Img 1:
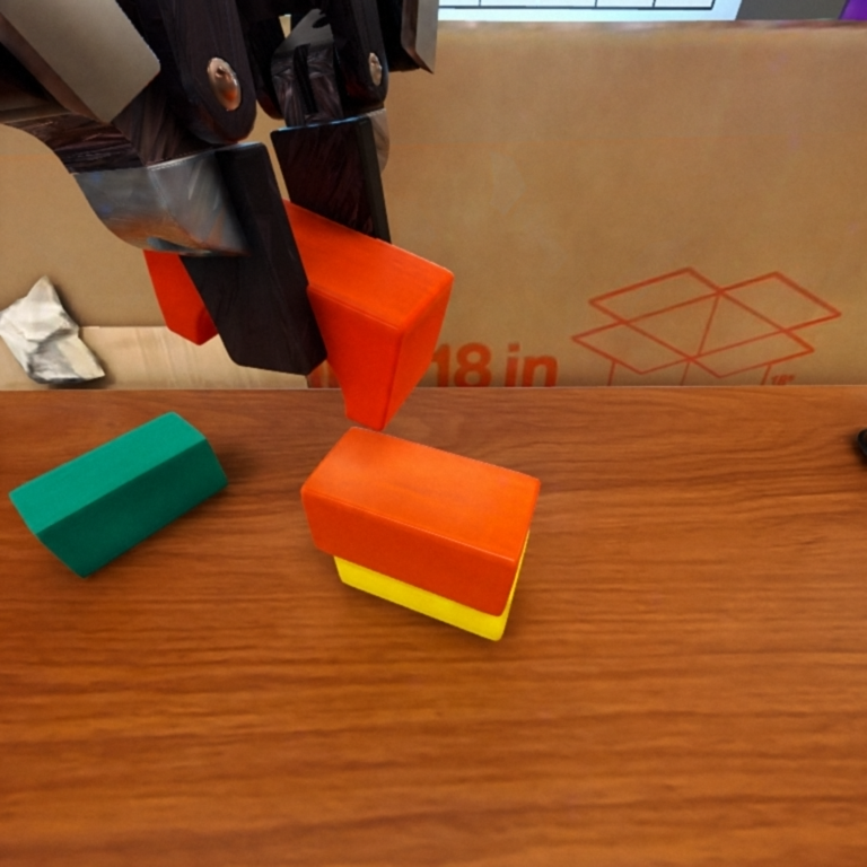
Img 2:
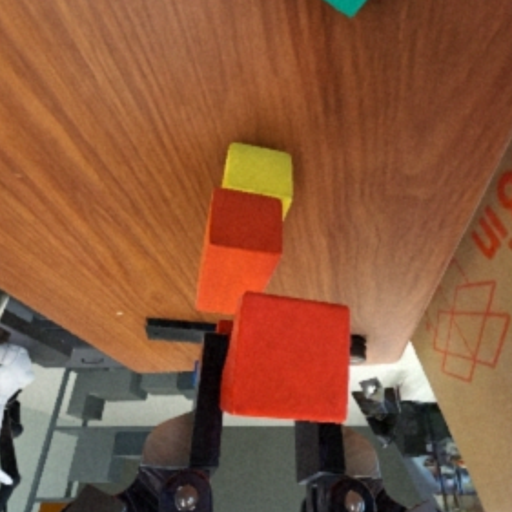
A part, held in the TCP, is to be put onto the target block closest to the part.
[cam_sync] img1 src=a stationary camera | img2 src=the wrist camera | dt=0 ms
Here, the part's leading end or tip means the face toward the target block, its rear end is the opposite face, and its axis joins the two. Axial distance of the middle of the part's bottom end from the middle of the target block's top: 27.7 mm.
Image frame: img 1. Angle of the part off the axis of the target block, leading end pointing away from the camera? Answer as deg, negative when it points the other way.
+9

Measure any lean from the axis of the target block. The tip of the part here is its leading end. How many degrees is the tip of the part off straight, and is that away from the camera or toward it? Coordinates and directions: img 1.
9°, away from the camera

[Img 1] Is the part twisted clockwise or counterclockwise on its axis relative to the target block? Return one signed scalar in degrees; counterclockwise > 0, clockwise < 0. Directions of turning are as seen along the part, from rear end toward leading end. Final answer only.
0

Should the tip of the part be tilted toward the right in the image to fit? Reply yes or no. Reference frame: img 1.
yes

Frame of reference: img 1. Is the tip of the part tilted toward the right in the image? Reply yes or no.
no

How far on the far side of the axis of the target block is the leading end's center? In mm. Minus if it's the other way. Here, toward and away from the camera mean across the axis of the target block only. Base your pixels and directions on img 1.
+26.6

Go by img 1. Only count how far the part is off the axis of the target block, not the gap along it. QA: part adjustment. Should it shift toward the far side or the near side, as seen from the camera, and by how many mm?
Near side, 26.6 mm

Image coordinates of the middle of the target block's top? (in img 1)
[422, 482]

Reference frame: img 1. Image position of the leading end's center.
[305, 351]

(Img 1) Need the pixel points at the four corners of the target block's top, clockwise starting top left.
[351, 422], [544, 476], [520, 566], [295, 489]

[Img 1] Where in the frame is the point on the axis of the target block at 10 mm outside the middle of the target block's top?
[421, 456]

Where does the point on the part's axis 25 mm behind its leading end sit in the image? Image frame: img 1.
[306, 260]

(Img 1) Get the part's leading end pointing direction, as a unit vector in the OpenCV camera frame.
[-0.23, 0.64, 0.73]

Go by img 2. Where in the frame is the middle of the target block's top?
[233, 287]

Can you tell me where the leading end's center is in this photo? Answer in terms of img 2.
[271, 315]

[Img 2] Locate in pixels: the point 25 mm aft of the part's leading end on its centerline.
[264, 395]

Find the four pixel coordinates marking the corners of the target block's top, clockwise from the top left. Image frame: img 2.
[207, 244], [284, 256], [251, 317], [194, 311]

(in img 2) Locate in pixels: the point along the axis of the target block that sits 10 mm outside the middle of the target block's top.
[232, 308]

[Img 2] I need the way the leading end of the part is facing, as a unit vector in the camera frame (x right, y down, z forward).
[0.08, -0.95, 0.29]

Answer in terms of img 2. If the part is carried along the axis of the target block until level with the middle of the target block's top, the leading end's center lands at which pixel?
[271, 245]

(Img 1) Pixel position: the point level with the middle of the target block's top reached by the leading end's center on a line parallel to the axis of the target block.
[323, 430]
